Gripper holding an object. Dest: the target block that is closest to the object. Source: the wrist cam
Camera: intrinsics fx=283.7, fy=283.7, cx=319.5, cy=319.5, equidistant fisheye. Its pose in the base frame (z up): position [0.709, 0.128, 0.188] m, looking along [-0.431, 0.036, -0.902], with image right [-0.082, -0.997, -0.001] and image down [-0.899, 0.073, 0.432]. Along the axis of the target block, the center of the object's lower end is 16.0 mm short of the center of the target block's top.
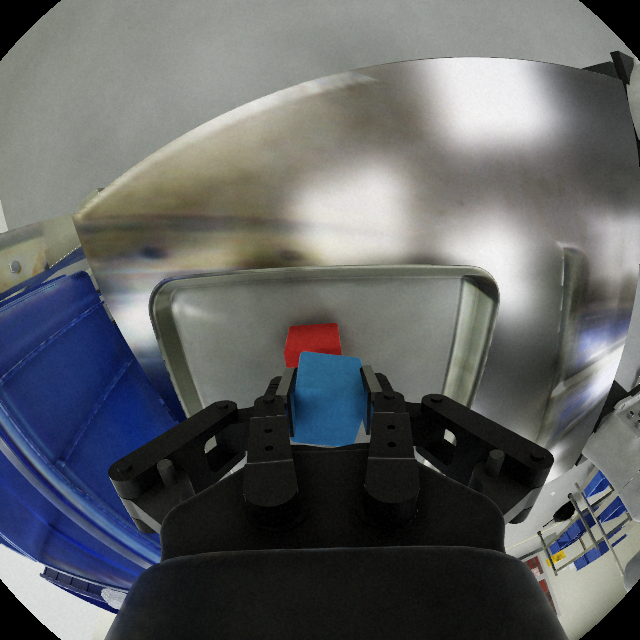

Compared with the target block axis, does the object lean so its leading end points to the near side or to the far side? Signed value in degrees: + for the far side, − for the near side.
1.3

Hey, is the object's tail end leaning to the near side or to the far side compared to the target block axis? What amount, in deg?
1.3° to the near side

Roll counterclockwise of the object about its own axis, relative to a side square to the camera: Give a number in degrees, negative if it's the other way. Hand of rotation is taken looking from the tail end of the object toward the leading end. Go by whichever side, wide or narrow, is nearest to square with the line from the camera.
-9.3

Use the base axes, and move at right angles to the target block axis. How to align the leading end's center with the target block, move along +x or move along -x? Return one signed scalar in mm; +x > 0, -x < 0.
-8

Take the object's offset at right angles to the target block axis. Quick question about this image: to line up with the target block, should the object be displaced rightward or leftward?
It should be displaced leftward.

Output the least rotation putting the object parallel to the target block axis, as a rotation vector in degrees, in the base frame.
[0, -1, 0]

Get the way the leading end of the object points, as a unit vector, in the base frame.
[-0.02, -0.01, -1.00]

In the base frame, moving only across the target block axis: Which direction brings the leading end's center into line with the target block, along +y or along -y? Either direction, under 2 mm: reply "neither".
+y

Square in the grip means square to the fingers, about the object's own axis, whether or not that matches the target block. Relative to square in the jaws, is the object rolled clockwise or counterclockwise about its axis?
Clockwise

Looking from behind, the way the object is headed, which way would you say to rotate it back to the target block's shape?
Counterclockwise.

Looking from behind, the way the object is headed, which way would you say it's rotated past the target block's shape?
Clockwise.

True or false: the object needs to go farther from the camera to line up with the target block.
True

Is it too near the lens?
Yes

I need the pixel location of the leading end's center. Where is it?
x=326, y=380

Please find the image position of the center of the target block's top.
x=314, y=375

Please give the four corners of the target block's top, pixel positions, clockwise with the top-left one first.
x=283, y=352, x=340, y=348, x=342, y=396, x=292, y=399

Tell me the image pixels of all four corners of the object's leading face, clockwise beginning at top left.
x=301, y=349, x=361, y=356, x=348, y=406, x=295, y=400

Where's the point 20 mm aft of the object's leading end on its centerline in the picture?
x=326, y=402

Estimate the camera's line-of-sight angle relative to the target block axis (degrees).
36.9

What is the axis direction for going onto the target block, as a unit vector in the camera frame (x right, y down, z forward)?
[0.00, -0.43, 0.90]

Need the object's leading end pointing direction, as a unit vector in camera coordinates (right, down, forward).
[0.01, -0.41, 0.91]

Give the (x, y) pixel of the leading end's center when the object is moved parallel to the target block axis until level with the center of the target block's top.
x=326, y=364

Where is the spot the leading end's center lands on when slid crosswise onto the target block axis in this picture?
x=314, y=391
